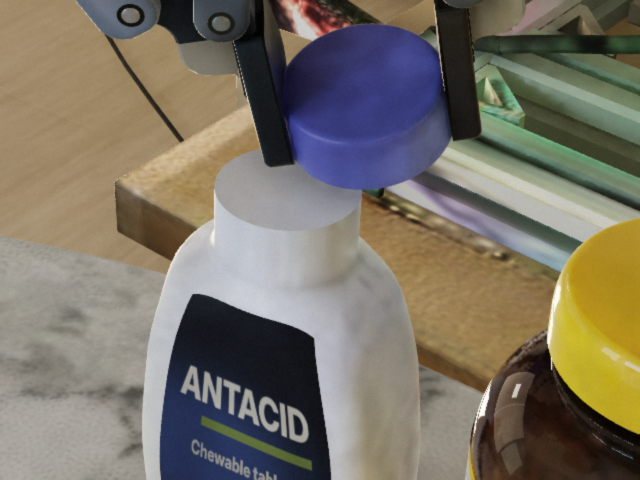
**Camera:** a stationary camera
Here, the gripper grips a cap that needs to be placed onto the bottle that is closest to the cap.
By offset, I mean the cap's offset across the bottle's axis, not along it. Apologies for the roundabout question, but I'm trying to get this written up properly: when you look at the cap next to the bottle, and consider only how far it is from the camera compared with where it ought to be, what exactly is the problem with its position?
It's too far from the camera
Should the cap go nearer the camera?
Yes
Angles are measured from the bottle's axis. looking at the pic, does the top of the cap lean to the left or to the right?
left
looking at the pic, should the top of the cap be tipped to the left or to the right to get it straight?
right
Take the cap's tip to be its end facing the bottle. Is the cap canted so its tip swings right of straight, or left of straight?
Right
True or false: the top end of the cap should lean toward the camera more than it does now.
False
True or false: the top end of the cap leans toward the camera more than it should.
True
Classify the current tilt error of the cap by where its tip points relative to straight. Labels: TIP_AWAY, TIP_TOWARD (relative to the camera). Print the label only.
TIP_AWAY
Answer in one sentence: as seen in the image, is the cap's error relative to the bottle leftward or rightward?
Its error is rightward.
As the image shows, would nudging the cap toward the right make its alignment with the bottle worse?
Yes
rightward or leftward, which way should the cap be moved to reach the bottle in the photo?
leftward
